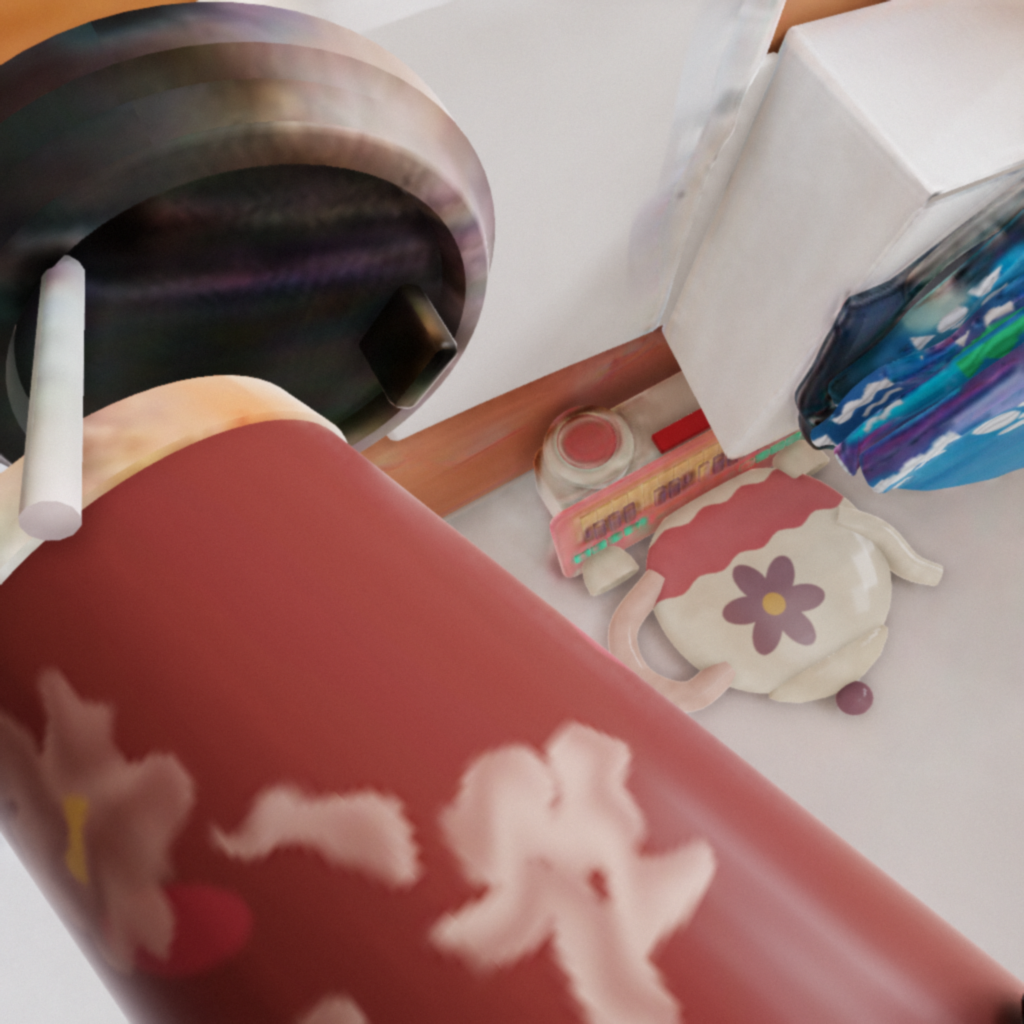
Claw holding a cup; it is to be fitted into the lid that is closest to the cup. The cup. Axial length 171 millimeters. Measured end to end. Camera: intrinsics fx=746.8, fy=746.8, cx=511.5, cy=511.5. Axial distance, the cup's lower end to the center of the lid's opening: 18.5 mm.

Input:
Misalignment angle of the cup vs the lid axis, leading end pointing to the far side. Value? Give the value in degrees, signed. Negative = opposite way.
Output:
-0.8

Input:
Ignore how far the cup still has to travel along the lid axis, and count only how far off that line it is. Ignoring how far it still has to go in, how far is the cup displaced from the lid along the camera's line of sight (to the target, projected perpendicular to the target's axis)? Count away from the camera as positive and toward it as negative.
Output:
+7.8 mm

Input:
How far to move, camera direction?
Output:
7.8 mm toward the camera.

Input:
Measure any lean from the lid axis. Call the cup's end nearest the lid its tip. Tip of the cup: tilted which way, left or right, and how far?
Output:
18.9° to the left

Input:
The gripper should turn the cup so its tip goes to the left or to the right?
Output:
So the tip goes to the right.
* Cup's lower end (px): (136, 546)
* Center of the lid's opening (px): (268, 362)
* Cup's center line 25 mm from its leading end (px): (247, 662)
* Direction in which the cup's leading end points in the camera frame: [-0.73, -0.65, 0.21]
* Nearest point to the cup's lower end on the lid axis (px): (313, 452)
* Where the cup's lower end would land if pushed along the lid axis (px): (100, 449)
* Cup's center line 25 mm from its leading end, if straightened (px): (192, 697)
